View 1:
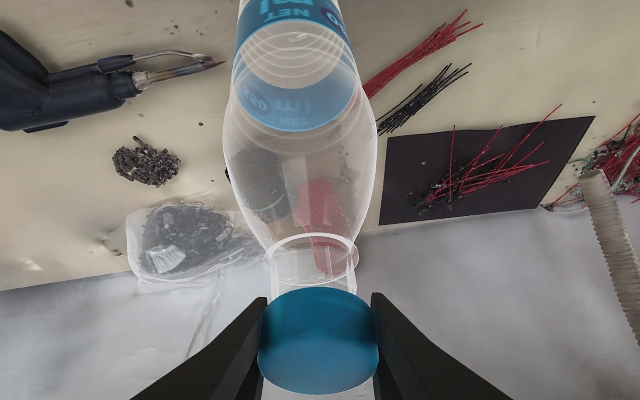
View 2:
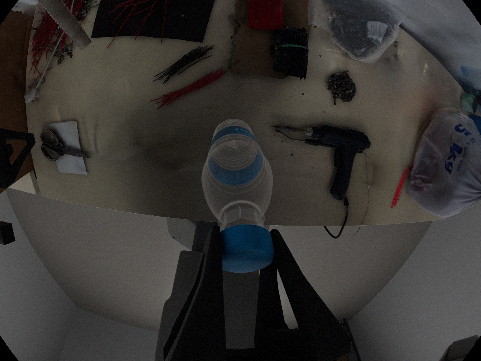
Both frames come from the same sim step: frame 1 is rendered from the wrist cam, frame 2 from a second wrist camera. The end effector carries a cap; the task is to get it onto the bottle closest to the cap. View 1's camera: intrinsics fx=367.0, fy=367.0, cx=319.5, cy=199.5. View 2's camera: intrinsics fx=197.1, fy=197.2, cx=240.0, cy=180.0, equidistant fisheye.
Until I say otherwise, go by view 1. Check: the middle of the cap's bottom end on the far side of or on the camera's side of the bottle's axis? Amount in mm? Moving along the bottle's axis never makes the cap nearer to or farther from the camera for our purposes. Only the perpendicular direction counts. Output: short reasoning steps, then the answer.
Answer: View 1: leading end at [317, 321], bottle at [314, 298]
View 2: leading end at [243, 240], bottle at [242, 233]
Let g be the gap along the axis, d the offset away from view 1's camera, and s the offset to the right in view 1
s ≈ 0.4 mm
In view 1 it looks 6.5 mm out along the axis: 0.91 g + 0.42 d = 6.5
In view 2 it looks 4.1 mm out along the axis: 0.68 g - 0.68 d - 0.26 s = 4.1
Solving: g = 6.8 mm, d = 0.7 mm
=> 0.7 mm to the far side

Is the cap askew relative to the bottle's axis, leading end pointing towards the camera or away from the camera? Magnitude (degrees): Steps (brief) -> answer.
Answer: If it were straight, the cap would be seen about 69° from end-on
It's seen about 56° from end-on
Its rear end leans 69 - 56 = 13° towards the camera, so its leading end points away from the camera
=> 13 degrees away

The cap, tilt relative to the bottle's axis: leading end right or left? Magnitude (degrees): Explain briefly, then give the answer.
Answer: Leading end at [317, 321]
10 mm back along its center line: [318, 353]
If it were straight, that would be at [321, 357]
The difference has a component of 2.8 px left
At about 3.66 px/mm, that's 2.8 / 3.66 = 0.8 mm
Its rear end leans asin(0.8 / 10) = 5° that way, so its leading end points right
=> 5 degrees right
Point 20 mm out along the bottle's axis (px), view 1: [320, 368]
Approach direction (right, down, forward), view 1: [-0.09, -0.76, 0.64]
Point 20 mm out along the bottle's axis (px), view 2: [245, 258]
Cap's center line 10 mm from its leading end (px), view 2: [244, 255]
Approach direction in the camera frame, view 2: [-0.06, -0.46, 0.88]
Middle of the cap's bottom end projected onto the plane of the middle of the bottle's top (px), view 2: [242, 232]
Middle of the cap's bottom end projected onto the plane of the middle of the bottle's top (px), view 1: [315, 299]

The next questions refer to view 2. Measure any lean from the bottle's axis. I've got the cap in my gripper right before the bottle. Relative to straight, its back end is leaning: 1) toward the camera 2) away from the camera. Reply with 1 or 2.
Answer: 2
